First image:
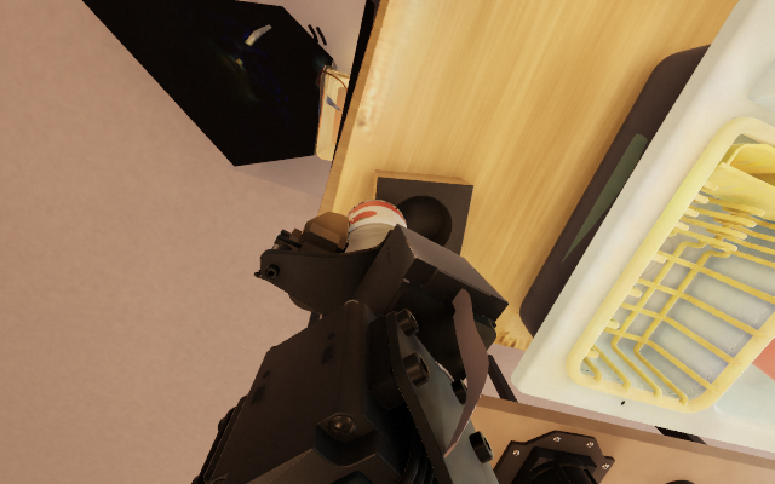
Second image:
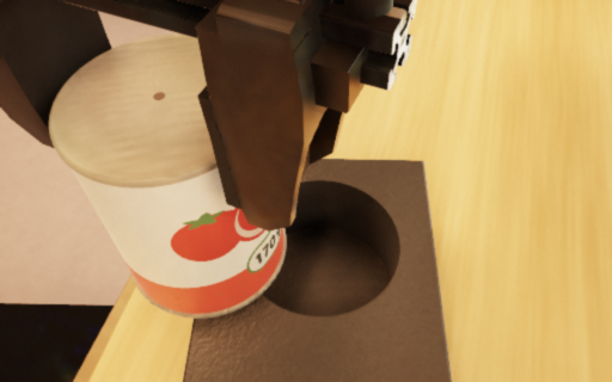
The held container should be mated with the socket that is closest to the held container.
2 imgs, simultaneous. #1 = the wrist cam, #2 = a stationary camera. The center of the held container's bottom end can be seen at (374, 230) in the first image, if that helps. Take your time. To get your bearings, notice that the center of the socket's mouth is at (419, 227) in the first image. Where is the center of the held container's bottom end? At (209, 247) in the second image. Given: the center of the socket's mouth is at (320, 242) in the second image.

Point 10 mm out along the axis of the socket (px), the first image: (422, 232)
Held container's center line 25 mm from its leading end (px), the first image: (375, 242)
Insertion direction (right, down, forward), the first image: [-0.08, -0.36, 0.93]
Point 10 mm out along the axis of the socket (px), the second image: (320, 223)
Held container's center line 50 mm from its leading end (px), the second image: (168, 126)
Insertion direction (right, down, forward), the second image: [0.01, 0.61, 0.79]
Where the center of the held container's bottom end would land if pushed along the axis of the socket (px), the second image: (210, 251)
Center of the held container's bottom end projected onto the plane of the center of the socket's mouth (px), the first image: (374, 229)
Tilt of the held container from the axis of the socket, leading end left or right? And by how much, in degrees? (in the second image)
Right, 1.3°
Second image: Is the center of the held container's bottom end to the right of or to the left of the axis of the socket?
Left
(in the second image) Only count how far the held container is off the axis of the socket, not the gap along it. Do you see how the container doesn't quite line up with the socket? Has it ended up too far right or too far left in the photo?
It's ended up too far left.
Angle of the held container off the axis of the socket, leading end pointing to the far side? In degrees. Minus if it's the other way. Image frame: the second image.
-1.0
